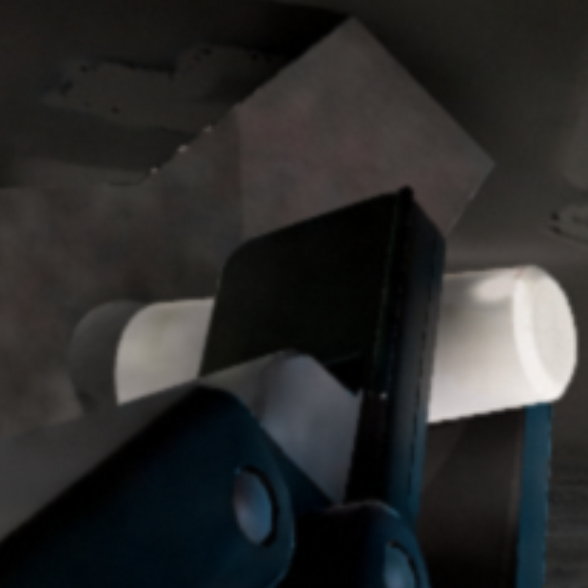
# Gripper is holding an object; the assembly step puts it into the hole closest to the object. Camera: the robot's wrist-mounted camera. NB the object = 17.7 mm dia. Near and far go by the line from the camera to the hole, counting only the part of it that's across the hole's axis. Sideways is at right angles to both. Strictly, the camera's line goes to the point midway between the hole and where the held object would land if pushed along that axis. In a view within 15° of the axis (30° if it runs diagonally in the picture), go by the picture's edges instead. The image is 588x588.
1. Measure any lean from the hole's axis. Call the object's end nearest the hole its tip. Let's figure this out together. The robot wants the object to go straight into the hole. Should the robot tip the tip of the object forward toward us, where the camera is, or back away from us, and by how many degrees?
Back away from us, 5 degrees.
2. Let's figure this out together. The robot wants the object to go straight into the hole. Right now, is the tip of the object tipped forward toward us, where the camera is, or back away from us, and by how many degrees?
Forward toward us, 5 degrees.
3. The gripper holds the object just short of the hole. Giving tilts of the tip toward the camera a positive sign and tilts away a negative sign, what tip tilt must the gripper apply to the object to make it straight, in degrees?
-5°
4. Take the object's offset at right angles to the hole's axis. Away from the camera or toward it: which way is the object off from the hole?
toward
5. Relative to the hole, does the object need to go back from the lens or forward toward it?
Back from the lens, 2.6 mm.
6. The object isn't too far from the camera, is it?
No, it isn't.
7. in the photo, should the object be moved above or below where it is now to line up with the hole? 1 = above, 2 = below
1
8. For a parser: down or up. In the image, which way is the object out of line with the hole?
down
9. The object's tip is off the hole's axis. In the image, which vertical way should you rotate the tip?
Down
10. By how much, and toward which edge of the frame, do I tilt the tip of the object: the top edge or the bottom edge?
25° toward the bottom edge
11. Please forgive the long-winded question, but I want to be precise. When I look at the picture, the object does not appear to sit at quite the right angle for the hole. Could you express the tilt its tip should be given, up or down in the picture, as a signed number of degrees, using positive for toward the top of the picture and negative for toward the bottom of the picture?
-25°
